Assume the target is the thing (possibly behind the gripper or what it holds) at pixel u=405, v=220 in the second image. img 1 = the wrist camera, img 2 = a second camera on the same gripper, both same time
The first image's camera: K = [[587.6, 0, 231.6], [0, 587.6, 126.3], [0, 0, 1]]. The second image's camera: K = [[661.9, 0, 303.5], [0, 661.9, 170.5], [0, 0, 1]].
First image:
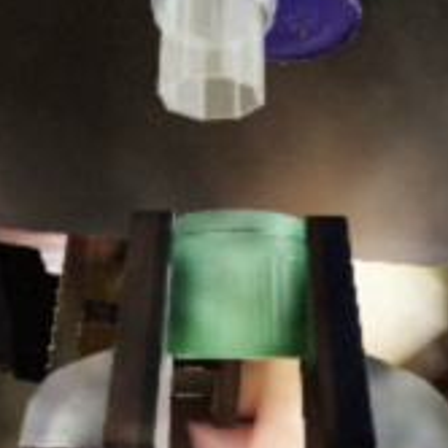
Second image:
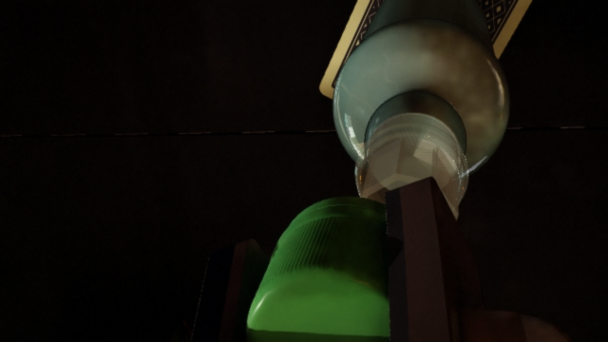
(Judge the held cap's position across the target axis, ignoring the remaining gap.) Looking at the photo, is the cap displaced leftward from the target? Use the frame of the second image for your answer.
Yes
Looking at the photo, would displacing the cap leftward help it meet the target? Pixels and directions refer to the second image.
No
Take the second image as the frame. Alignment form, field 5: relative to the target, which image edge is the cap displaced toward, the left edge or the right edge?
Left edge
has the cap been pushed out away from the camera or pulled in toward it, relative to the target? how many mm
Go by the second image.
pulled in toward the camera, 3 mm
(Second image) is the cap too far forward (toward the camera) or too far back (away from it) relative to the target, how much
too far forward, 3 mm
